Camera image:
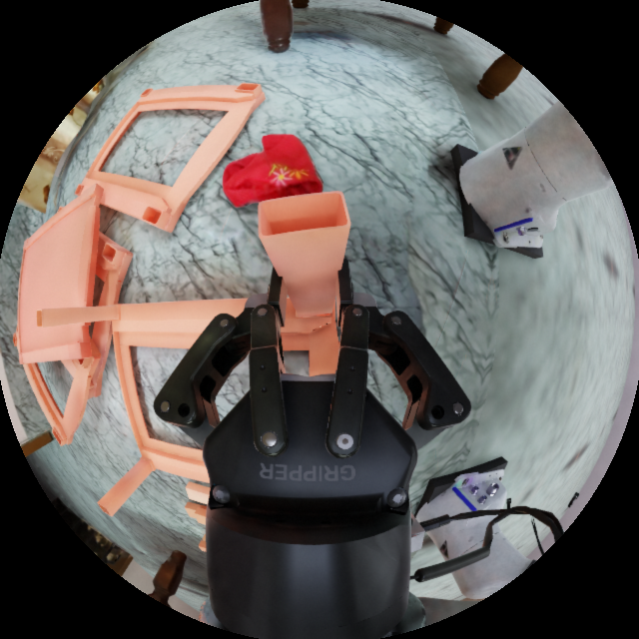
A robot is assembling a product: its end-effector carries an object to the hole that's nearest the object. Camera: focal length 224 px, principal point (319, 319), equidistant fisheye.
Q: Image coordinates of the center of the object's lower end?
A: (314, 306)

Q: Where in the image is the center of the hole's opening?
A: (314, 306)

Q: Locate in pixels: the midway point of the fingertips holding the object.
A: (311, 270)

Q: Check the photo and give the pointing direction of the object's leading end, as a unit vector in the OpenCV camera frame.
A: [0.01, 0.18, 0.98]

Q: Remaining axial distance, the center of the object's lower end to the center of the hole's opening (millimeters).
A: Unclear when looking along the axis: about 0 to 21 mm. A look from the side would help.

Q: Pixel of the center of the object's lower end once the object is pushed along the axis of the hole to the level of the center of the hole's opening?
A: (314, 306)

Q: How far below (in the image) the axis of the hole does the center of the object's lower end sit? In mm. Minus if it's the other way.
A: -0.4

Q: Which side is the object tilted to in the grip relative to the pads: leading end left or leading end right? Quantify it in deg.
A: Right, 1°

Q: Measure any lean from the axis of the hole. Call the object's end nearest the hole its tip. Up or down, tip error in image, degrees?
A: Down 14°

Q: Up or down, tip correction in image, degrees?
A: Up 14°

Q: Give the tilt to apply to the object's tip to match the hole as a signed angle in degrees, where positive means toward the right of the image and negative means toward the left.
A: -2°

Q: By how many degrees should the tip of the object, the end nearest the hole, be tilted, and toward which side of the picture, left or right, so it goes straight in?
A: 2° to the left

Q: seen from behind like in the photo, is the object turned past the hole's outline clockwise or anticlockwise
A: anticlockwise

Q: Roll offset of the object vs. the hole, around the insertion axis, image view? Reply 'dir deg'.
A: ccw 7

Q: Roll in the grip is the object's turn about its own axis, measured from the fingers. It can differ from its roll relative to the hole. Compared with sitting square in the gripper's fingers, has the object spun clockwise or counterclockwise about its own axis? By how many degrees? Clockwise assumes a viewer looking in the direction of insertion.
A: Counterclockwise, 8°
